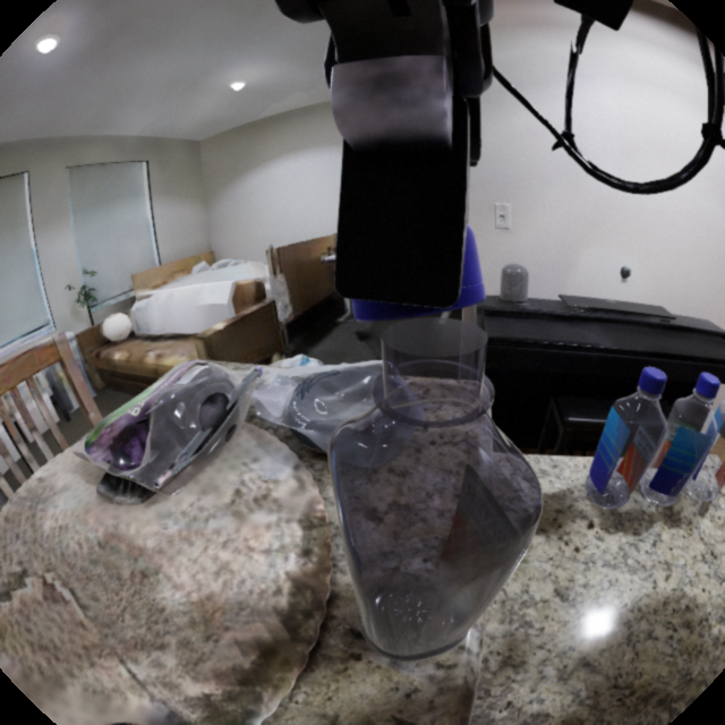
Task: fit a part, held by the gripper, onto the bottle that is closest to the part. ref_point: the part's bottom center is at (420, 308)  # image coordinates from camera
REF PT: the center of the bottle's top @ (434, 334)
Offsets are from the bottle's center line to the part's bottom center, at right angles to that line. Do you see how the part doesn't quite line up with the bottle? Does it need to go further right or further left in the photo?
It needs to go further right.

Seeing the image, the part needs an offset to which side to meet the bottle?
The right

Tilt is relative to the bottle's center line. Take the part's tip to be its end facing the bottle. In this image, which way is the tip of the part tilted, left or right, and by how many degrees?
Right, 9 degrees

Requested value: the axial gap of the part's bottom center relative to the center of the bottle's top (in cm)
0.63

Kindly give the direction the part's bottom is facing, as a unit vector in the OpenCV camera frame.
[0.19, 0.96, 0.23]

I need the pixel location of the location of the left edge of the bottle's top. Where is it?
(381, 333)

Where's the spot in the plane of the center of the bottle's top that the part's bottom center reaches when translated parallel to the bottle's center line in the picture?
(420, 333)

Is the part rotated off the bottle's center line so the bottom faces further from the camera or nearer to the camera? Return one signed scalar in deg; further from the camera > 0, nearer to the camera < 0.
-11

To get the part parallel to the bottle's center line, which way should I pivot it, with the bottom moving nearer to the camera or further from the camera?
further

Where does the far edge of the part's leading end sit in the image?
(423, 302)

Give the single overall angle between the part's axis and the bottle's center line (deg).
14
